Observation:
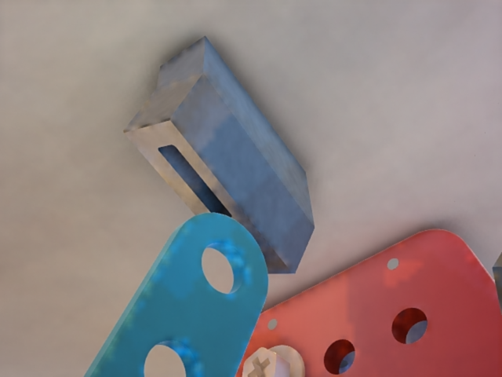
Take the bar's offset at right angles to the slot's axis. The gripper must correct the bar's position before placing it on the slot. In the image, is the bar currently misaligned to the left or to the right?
To the right
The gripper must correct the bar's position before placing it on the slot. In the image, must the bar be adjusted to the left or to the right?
To the left
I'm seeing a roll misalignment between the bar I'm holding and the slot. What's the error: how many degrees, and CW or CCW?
16.2° CCW
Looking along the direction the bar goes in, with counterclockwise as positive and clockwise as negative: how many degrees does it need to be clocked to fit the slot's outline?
-16.2°
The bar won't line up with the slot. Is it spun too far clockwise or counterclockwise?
It's spun 16.2° too far counterclockwise.
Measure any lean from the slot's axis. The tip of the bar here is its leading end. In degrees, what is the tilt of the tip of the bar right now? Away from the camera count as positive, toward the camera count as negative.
+9.1°
